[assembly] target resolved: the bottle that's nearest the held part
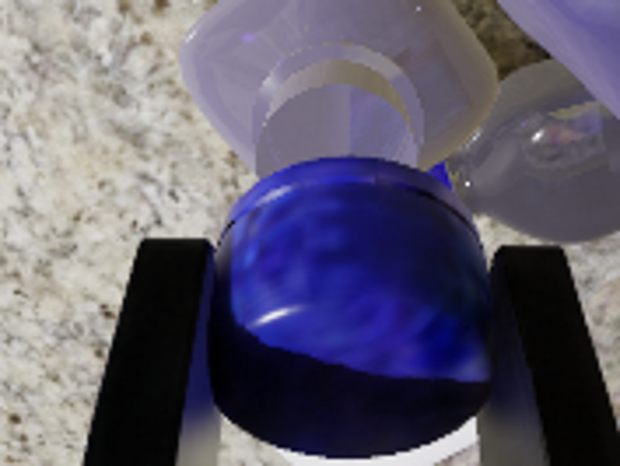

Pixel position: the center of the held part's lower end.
[349, 261]
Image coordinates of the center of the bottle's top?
[336, 163]
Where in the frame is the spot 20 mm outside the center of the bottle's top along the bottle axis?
[335, 219]
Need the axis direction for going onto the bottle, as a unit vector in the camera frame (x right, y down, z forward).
[-0.04, -0.36, 0.93]
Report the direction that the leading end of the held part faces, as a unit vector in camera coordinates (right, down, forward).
[-0.03, -0.59, 0.81]
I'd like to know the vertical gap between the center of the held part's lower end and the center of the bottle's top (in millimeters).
35 mm
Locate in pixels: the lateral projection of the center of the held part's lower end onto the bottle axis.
[335, 275]
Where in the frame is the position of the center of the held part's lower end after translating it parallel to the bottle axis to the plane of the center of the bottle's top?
[346, 152]
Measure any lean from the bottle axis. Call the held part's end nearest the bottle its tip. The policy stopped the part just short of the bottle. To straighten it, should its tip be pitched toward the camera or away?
Its tip should be pitched away from the camera.
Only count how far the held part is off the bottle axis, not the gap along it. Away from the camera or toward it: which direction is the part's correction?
Away from the camera.
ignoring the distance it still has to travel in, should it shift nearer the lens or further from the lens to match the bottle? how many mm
further from the lens, 2 mm
